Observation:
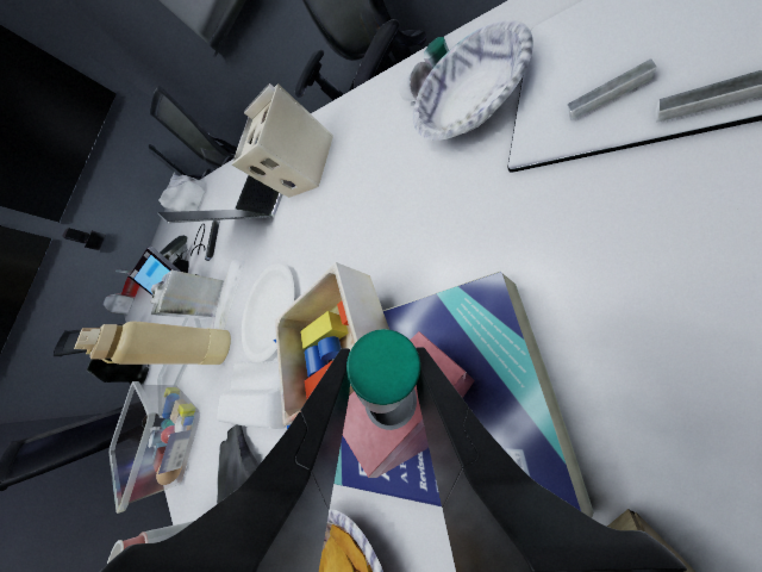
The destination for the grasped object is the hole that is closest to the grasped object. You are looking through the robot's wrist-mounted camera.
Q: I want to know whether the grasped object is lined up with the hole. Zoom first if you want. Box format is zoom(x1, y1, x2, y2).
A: zoom(290, 310, 440, 460)
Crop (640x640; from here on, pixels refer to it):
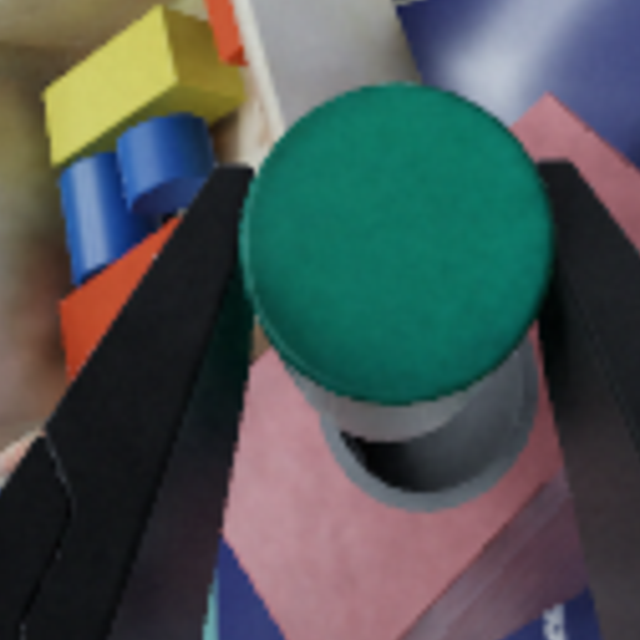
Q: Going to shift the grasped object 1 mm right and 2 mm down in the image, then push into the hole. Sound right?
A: No. Swing the grasped object's tail end 12° left and 7° up in the image, pivoting on its leading end. Then make that move, and push it straight in.
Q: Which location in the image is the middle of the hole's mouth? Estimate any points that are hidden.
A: (425, 382)
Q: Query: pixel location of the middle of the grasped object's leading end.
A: (388, 323)
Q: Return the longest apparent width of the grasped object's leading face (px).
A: 225
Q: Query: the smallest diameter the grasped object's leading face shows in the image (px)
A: 209
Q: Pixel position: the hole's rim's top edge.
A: (423, 282)
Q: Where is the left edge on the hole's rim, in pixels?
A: (331, 387)
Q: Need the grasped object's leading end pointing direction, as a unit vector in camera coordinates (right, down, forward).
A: [0.00, 0.53, 0.85]
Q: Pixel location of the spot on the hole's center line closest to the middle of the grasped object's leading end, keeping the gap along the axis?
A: (392, 335)
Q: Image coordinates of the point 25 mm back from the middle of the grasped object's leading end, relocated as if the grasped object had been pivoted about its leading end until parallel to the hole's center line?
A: (348, 265)
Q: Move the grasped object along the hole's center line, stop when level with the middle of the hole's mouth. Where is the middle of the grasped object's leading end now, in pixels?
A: (421, 371)
